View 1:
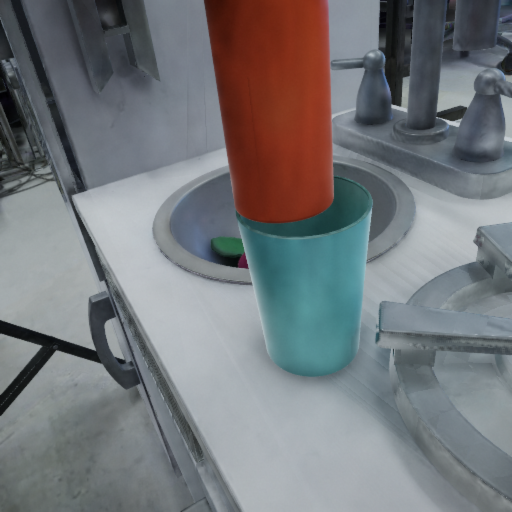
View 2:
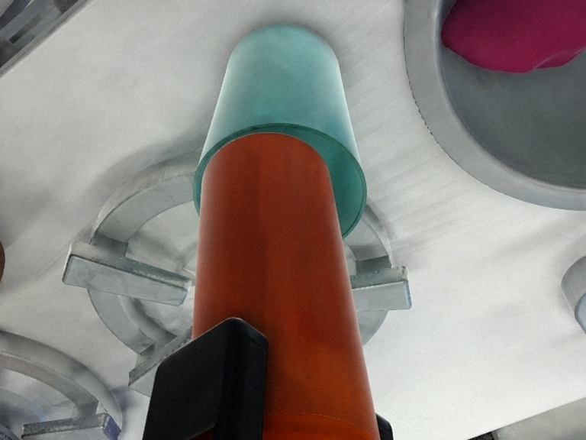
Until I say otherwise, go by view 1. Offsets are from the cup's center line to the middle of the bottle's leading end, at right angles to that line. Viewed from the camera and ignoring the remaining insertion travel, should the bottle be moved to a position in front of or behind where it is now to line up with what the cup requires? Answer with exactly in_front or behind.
behind
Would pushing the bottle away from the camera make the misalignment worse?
No
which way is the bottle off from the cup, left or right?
left
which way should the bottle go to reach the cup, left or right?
right
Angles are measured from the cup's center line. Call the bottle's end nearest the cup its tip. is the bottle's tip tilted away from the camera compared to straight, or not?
no
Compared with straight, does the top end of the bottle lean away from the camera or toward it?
away
